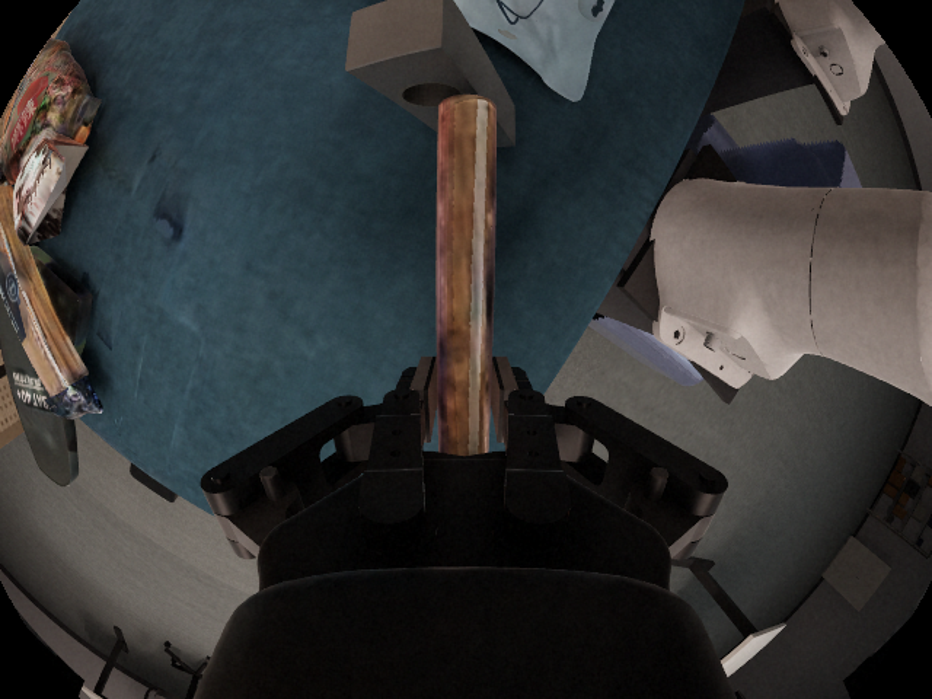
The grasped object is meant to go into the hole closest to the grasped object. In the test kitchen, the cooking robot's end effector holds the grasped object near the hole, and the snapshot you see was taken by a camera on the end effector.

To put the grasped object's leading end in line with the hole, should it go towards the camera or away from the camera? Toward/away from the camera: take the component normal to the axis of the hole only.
away

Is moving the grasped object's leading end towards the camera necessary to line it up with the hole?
no

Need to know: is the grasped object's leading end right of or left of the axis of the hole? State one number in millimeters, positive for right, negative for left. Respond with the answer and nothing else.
+15.3

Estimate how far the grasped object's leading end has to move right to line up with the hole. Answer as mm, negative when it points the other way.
-15.3

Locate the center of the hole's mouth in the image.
(431, 95)

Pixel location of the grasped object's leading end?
(467, 103)

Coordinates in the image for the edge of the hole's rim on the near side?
(430, 83)

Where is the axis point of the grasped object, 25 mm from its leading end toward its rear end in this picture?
(466, 158)

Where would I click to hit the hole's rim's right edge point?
(461, 95)

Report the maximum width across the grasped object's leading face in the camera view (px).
57

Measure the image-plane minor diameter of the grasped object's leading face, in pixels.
21

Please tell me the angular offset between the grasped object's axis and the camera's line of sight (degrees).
66

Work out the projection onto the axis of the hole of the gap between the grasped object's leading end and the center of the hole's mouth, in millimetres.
8.4

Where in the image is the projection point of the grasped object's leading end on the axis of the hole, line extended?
(431, 111)

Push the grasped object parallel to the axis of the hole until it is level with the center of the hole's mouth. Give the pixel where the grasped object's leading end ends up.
(467, 86)

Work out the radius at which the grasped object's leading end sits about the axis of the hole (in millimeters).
18.0
